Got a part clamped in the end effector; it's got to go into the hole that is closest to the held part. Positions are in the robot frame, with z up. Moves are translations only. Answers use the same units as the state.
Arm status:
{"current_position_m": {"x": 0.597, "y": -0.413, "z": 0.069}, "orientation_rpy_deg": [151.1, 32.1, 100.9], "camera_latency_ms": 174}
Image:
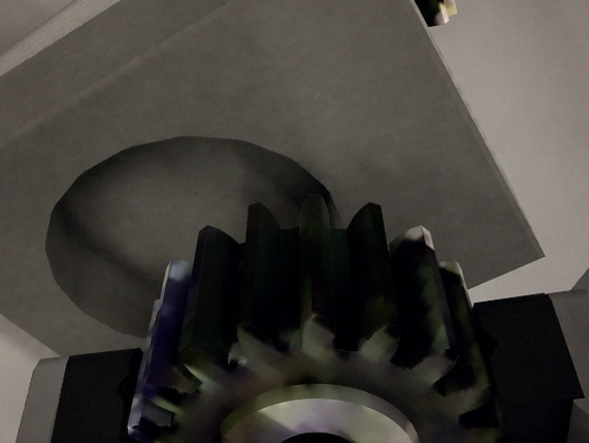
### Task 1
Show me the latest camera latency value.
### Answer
174 ms
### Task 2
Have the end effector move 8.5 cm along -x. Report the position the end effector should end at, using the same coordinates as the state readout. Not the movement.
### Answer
{"x": 0.512, "y": -0.413, "z": 0.069}
